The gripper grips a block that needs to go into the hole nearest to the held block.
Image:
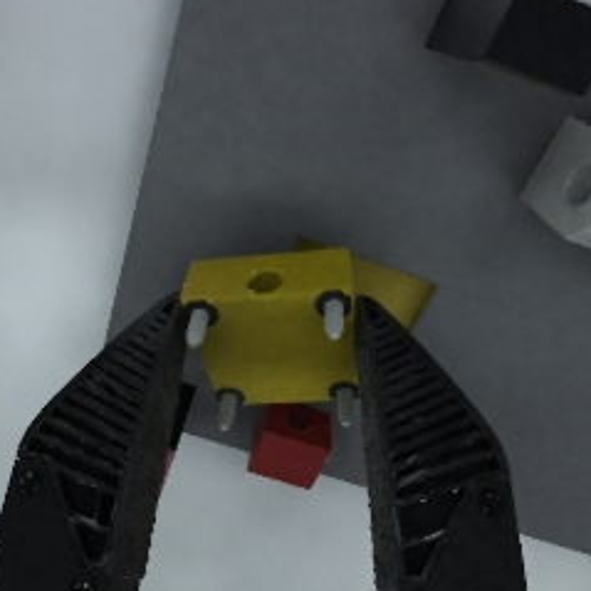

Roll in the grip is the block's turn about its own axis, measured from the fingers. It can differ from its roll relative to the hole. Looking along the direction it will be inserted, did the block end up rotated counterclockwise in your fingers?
Yes
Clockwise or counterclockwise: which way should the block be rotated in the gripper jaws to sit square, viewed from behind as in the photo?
Clockwise
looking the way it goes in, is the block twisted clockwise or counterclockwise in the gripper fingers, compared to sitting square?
counterclockwise
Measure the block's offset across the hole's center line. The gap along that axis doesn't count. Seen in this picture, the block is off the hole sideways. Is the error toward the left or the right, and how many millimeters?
Toward the left, 19.4 mm
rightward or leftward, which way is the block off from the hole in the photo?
leftward
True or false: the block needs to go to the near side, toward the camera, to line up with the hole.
False
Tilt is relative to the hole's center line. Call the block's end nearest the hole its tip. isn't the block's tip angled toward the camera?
yes
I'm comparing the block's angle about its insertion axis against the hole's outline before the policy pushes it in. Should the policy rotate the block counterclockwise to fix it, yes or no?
No.
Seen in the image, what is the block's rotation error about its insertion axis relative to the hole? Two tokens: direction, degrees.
anticlockwise 27
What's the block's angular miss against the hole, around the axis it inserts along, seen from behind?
27 degrees counterclockwise
